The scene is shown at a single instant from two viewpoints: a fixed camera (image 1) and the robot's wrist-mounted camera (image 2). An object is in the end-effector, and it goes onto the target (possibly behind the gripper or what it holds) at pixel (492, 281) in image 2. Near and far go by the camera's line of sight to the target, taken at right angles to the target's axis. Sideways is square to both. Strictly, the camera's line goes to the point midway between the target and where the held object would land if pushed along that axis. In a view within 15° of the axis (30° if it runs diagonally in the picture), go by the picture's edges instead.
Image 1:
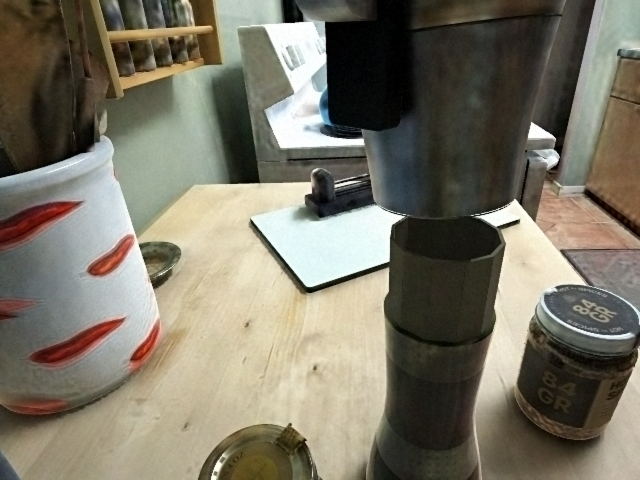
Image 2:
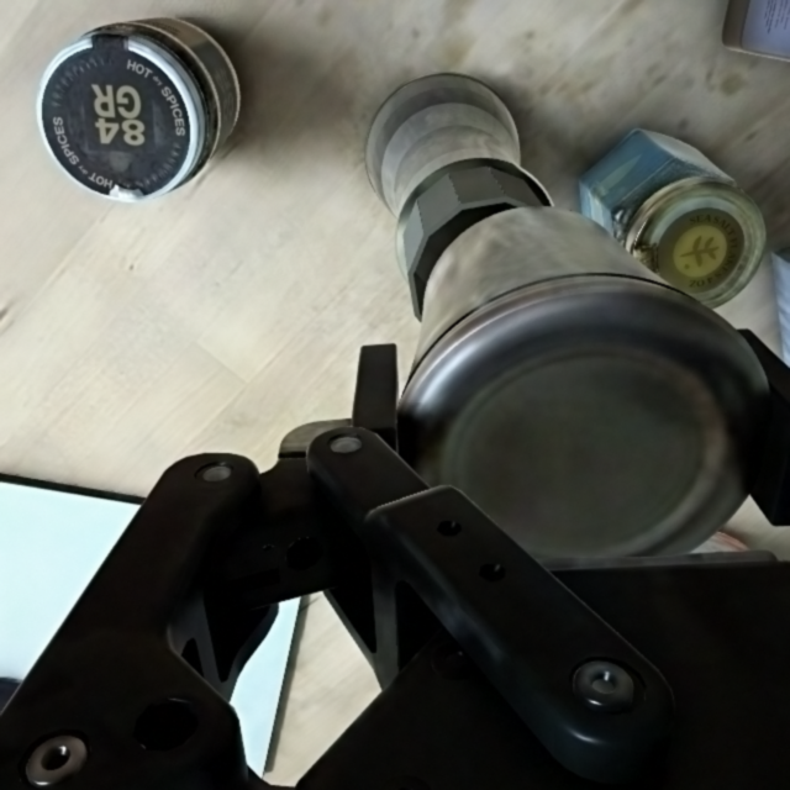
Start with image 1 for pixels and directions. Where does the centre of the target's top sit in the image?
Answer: [445, 233]

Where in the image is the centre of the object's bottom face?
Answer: [441, 194]

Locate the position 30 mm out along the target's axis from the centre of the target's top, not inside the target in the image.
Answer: [453, 158]

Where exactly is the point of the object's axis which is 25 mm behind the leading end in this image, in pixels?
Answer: [442, 122]

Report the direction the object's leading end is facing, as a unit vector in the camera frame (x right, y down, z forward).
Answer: [0.11, 0.91, 0.40]

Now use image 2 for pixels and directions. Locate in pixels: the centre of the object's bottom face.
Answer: [527, 305]

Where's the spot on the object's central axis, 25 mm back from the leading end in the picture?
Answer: [546, 358]

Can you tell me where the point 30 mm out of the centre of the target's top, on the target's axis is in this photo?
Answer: [511, 326]

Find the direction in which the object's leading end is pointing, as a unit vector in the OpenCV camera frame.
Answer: [-0.01, -0.53, 0.84]

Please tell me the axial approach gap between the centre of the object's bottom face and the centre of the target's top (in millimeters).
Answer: 18 mm

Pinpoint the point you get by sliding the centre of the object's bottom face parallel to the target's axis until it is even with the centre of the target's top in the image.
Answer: [515, 279]

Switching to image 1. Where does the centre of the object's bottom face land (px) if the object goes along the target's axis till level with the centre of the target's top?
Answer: [437, 239]

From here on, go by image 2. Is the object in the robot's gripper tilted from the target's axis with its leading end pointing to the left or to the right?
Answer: Right

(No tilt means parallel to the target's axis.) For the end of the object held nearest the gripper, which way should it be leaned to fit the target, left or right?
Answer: right

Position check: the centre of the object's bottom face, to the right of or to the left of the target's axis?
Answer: Right

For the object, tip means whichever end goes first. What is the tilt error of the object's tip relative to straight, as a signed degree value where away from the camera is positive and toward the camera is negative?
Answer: -4°
